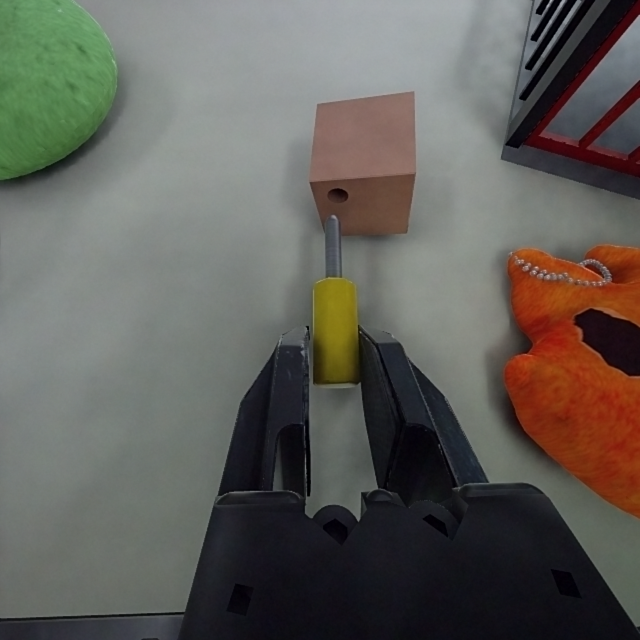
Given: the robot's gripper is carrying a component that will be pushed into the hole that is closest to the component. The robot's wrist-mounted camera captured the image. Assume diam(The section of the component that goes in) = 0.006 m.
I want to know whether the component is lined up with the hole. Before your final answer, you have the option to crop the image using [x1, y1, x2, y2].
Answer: [280, 160, 420, 300]
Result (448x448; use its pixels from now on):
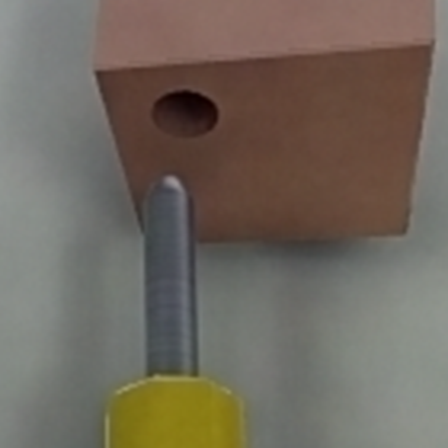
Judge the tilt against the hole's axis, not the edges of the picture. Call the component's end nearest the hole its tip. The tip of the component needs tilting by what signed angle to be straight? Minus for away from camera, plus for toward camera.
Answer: +2°
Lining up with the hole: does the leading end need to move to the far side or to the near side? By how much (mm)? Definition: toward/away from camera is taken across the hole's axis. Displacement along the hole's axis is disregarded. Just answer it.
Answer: 3.0 mm to the near side
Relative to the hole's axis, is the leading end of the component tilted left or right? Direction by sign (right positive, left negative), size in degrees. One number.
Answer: -5
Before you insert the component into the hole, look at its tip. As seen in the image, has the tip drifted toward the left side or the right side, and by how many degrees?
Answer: The left side, 5 degrees
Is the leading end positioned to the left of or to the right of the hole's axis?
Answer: left
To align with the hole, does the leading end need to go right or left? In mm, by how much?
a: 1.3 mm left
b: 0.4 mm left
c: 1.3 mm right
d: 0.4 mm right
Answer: c
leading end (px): [168, 185]
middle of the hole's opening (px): [184, 115]
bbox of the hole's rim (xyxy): [150, 90, 219, 138]
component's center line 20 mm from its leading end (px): [171, 336]
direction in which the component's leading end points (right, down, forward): [0.00, -0.95, 0.32]
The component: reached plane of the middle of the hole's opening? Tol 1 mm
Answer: no
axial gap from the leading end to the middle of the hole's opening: 7.5 mm
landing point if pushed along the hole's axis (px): [172, 132]
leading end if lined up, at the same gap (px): [181, 169]
